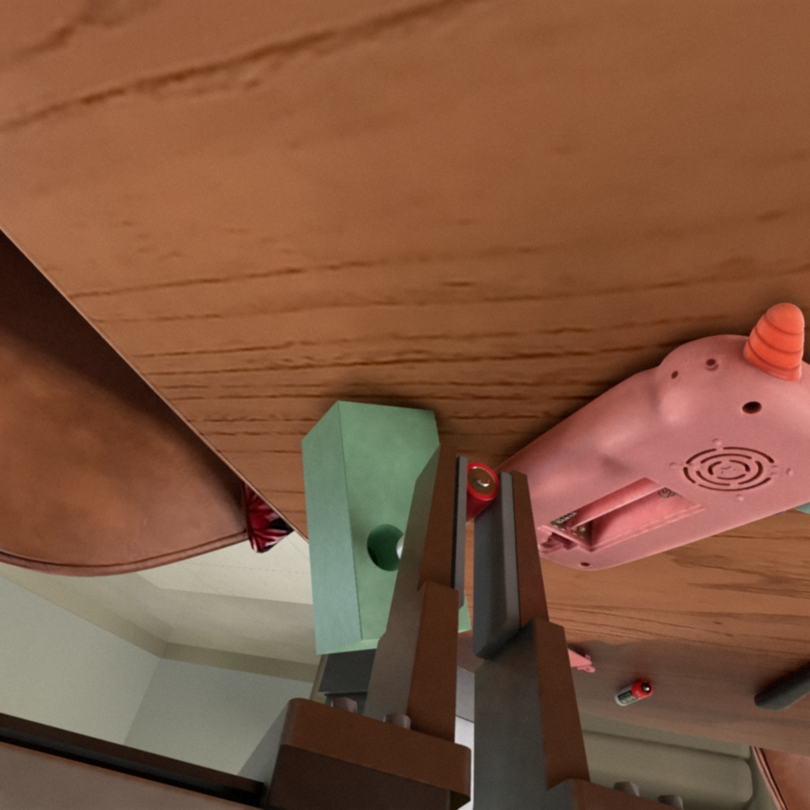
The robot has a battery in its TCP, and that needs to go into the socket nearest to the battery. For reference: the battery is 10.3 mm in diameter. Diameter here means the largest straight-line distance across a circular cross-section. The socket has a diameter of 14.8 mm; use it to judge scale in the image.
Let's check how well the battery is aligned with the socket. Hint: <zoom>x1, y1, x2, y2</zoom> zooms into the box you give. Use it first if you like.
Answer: <zoom>310, 490, 470, 650</zoom>
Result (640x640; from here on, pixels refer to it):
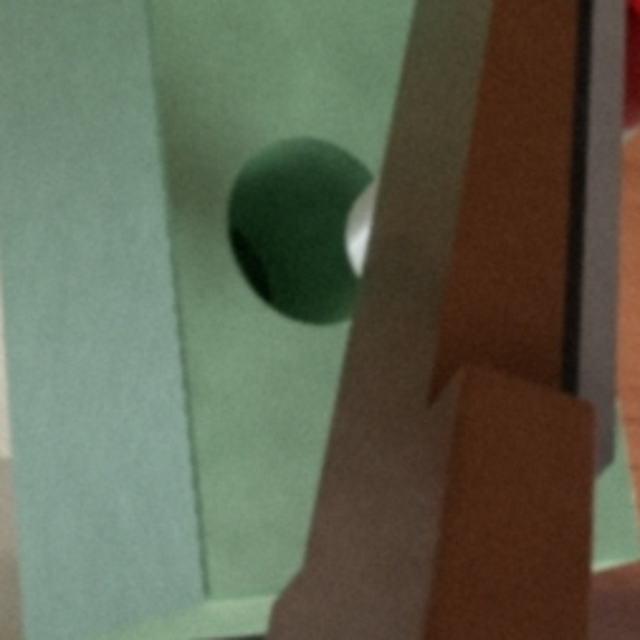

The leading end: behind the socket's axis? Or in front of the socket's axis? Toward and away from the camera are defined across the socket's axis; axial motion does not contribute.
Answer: in front

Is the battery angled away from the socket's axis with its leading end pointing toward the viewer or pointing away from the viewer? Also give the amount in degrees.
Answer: 1.4 degrees away

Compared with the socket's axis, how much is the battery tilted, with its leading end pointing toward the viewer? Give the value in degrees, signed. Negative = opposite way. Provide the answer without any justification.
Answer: -1.4

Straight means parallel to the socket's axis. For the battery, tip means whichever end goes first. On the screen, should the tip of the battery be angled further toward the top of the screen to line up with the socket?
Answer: Yes

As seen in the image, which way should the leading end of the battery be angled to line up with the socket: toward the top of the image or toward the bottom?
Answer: top

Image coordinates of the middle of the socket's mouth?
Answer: (312, 229)

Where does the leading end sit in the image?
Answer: (409, 248)

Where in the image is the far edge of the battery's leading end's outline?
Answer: (461, 220)

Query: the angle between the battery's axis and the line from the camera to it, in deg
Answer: 32.6

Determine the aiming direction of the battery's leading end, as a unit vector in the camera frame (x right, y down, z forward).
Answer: [-0.37, 0.57, 0.73]

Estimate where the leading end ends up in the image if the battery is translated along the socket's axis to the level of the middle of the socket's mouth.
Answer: (318, 294)

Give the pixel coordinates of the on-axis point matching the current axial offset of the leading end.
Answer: (402, 180)
